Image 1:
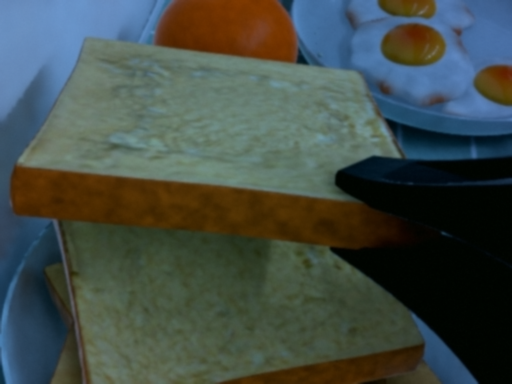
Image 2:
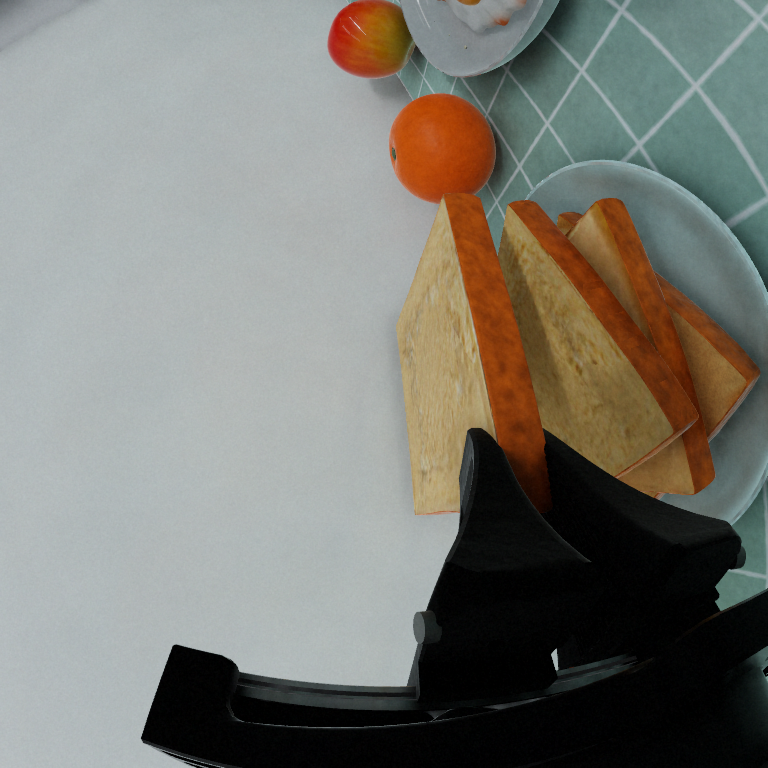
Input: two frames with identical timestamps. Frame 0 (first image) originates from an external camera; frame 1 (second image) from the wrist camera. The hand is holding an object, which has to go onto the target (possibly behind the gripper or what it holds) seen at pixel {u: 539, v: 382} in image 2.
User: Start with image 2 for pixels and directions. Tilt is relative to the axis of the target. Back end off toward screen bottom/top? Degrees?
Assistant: Toward screen top, 13.9°
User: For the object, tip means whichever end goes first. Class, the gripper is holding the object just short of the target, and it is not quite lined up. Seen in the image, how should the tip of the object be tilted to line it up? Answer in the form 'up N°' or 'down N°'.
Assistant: up 13.9°
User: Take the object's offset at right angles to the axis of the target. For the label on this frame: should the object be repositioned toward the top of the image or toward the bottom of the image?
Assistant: Bottom
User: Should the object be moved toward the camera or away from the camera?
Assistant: toward the camera
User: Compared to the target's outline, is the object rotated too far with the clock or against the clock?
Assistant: with
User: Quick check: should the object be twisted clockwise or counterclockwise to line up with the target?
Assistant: counterclockwise
